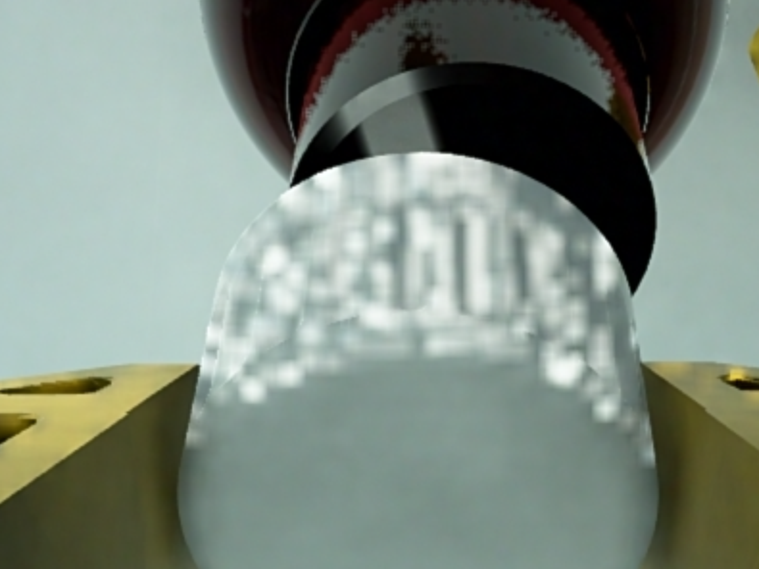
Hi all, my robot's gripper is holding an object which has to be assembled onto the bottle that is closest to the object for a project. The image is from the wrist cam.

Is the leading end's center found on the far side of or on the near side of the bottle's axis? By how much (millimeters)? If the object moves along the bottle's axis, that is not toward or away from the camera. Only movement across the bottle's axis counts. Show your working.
Leading end at (425, 336), bottle at (472, 231)
Gap along the axis ≈ 2.1 mm
Pushed straight on, it lands at (425, 319)
Its miss has a component of 87.6 px to the far side
Scale that way ≈ 11.73 px/mm
Offset = 87.6 / 11.73 = 7.5 mm
Answer: 7.5 mm to the far side
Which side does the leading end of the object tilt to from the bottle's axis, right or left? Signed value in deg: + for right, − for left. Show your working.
Leading end at (425, 336)
20 mm back along its center line: (419, 531)
If it were straight, that would be at (421, 533)
The difference has a component of 1.8 px left
At about 16.63 px/mm, that's 1.8 / 16.63 = 0.1 mm
Its rear end leans asin(0.1 / 20) = 0° that way
Answer: 0
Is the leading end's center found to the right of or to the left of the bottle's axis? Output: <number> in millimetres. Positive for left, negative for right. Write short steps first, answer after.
Leading end at (425, 336), bottle at (472, 231)
Gap along the axis ≈ 2.1 mm
Pushed straight on, it lands at (425, 319)
Its miss has a component of 46.9 px left
Scale that way ≈ 14.16 px/mm
Offset = 46.9 / 14.16 = 3.3 mm
Answer: 3.3
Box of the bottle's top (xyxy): [285, 62, 655, 377]
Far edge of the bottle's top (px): (471, 379)
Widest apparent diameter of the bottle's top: 371 px
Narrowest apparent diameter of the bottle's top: 313 px
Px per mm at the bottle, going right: 14.4
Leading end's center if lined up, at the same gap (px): (472, 248)
